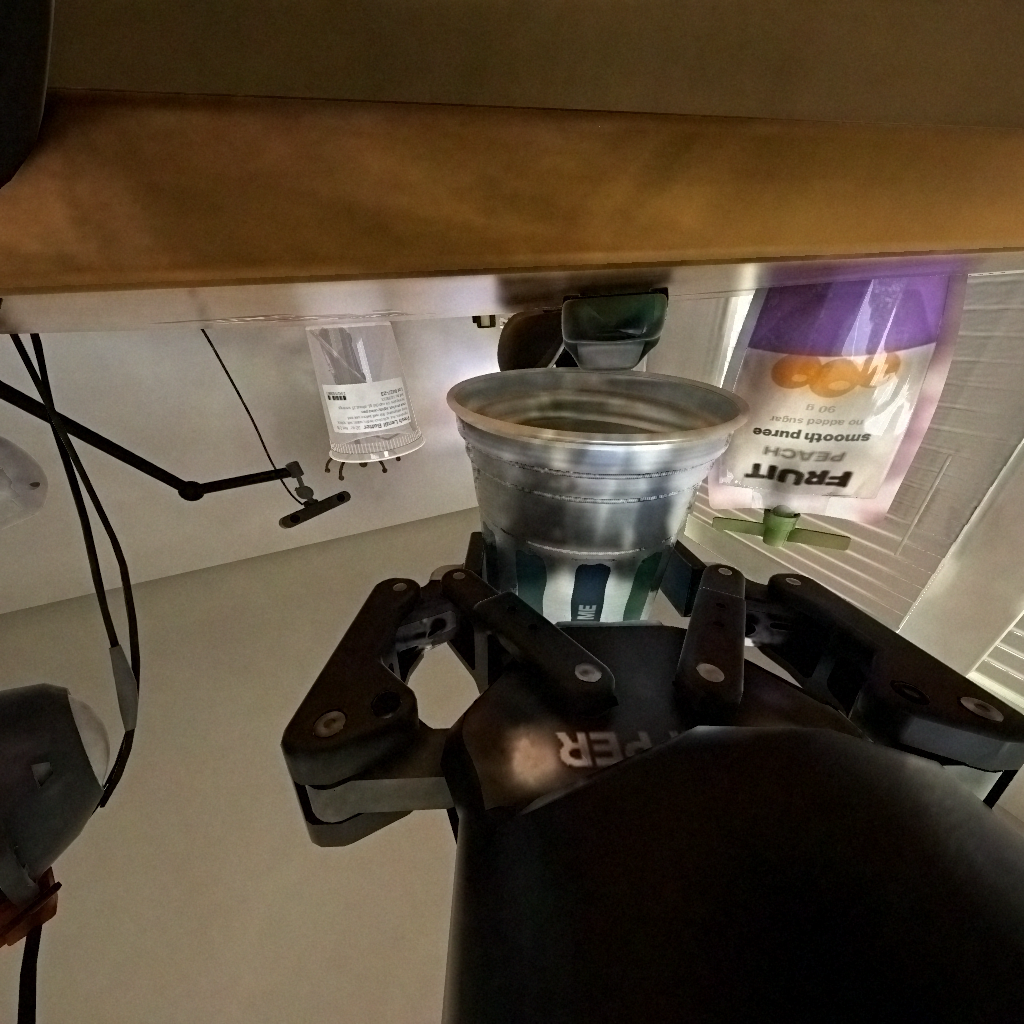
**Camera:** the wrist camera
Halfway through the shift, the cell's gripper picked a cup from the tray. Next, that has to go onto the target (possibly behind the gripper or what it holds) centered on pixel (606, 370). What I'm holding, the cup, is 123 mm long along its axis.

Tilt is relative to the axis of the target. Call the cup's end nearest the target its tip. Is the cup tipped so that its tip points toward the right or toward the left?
Its tip points toward the right.

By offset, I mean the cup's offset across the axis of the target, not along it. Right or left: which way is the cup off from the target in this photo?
It's off to the left.

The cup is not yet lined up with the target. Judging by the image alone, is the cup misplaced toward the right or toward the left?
Toward the left
